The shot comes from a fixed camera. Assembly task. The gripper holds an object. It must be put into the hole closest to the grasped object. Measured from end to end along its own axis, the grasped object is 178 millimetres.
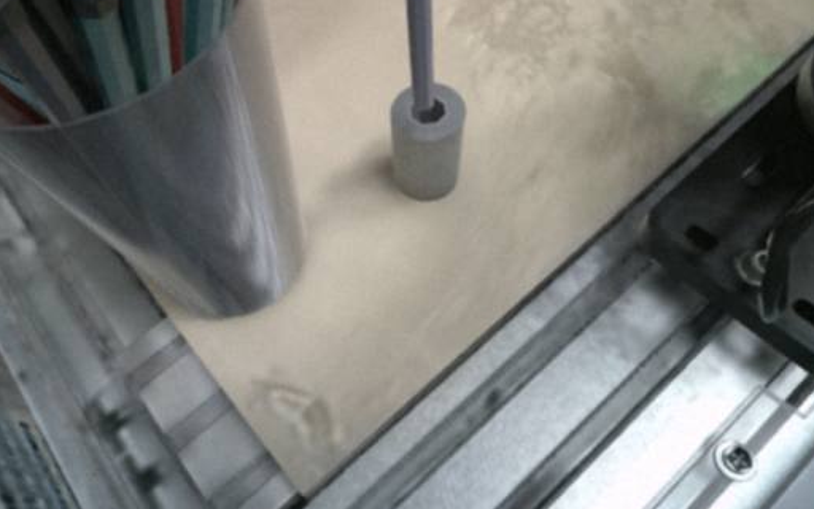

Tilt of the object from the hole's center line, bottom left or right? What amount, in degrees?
right, 2.6°
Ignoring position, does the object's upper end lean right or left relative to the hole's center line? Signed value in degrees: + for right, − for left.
-2.6
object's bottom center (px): (423, 104)
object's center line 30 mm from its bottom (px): (419, 29)
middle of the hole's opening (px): (427, 110)
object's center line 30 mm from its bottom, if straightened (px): (424, 33)
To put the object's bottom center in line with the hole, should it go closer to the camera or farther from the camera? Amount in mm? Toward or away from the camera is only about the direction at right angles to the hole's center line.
farther, 11 mm
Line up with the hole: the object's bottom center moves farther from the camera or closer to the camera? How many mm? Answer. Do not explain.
farther, 11 mm
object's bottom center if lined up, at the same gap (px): (428, 79)
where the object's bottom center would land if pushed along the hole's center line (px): (422, 135)
